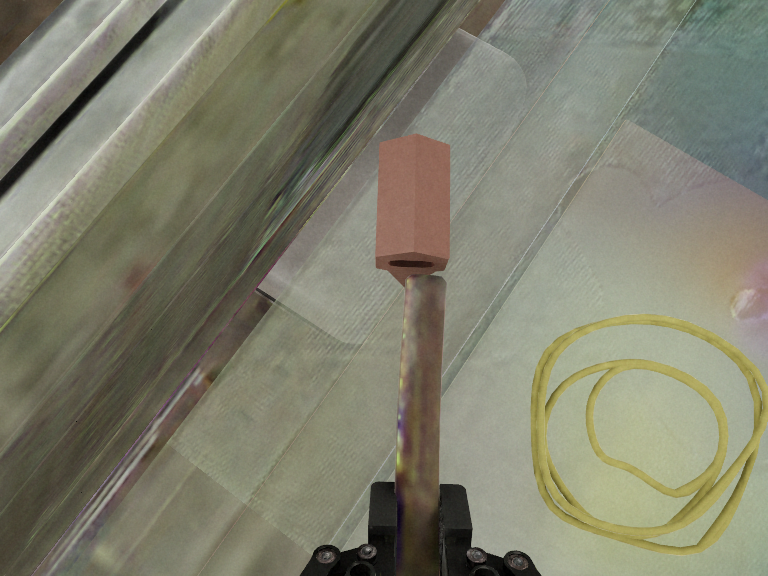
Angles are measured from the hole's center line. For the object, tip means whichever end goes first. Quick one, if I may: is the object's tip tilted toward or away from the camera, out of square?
Toward

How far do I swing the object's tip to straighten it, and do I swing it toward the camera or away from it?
3°, away from the camera

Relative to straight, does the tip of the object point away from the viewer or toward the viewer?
toward

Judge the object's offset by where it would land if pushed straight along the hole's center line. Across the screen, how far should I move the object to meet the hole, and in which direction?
4.7 mm to the left

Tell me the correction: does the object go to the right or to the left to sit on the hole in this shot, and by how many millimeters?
To the left, 4.7 millimeters

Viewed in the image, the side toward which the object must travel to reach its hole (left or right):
Left
